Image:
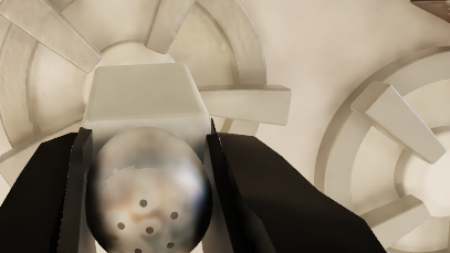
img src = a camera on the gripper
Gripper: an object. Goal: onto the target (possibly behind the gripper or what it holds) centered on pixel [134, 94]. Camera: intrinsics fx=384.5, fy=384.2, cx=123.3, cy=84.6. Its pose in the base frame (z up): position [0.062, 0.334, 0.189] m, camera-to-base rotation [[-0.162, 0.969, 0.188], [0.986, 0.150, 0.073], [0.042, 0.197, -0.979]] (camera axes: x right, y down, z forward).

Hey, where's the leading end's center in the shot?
[142, 108]
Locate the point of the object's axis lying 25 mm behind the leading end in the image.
[144, 131]
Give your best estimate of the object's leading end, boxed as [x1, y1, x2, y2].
[93, 61, 188, 153]
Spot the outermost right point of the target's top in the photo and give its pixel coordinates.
[171, 93]
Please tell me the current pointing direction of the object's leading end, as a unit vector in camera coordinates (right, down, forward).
[0.02, -0.22, 0.97]
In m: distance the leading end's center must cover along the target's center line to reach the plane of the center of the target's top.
Hard to tell when looking along the axis: probably 0.0240 to 0.0430 m. A side view would help.
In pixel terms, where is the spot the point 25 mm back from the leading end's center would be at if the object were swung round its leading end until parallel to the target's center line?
[149, 129]
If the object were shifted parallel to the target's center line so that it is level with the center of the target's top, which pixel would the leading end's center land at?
[135, 87]
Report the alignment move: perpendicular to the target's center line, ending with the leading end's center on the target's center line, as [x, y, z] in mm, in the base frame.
[3.3, 0.1, 0.0]
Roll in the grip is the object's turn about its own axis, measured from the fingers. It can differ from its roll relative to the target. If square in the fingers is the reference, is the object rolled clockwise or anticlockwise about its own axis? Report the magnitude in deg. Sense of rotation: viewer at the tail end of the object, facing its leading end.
2° anticlockwise
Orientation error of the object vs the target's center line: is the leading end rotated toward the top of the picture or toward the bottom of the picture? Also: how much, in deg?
2° up
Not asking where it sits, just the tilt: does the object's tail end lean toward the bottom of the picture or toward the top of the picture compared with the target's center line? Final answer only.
down
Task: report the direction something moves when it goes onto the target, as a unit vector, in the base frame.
[0.00, 0.00, -1.00]
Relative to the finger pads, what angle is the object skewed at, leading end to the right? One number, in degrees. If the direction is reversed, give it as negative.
-1
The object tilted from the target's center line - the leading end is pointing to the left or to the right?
right
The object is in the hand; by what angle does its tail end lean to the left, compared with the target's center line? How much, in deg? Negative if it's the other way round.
+4
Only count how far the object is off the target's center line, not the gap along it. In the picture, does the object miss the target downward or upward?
It misses upward in the picture.
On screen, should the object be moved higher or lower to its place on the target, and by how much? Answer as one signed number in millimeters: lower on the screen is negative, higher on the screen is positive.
-3.3 mm
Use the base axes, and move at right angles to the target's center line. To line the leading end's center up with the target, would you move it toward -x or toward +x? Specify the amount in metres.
0.0033 m +x
